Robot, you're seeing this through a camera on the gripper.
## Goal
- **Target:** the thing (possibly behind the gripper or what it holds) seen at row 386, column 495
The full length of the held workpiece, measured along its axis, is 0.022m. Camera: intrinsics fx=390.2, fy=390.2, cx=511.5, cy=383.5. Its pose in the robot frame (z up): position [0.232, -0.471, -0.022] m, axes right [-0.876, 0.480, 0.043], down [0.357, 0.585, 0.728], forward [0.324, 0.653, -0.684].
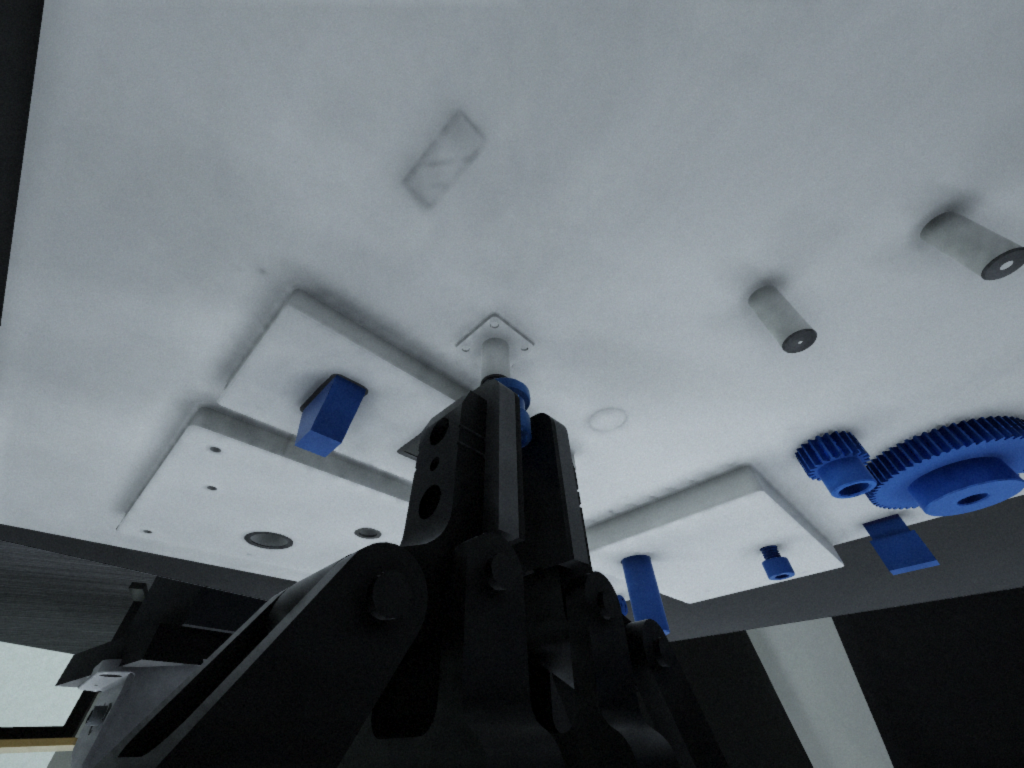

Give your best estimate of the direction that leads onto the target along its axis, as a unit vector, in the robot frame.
[0.00, 0.00, -1.00]
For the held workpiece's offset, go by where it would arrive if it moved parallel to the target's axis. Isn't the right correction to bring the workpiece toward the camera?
Yes
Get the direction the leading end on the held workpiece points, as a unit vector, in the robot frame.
[-0.01, 0.00, -1.00]
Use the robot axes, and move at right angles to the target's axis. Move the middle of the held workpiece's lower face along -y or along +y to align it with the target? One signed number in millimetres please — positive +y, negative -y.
-3.6
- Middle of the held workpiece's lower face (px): (503, 394)
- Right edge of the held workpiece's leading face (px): (529, 393)
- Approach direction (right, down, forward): [-0.04, -0.73, 0.68]
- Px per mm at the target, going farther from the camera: 2.5
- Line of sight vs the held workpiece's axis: 48.2°
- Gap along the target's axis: 0.4 mm
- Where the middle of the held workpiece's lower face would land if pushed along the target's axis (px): (503, 393)
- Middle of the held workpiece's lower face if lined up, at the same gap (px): (495, 387)
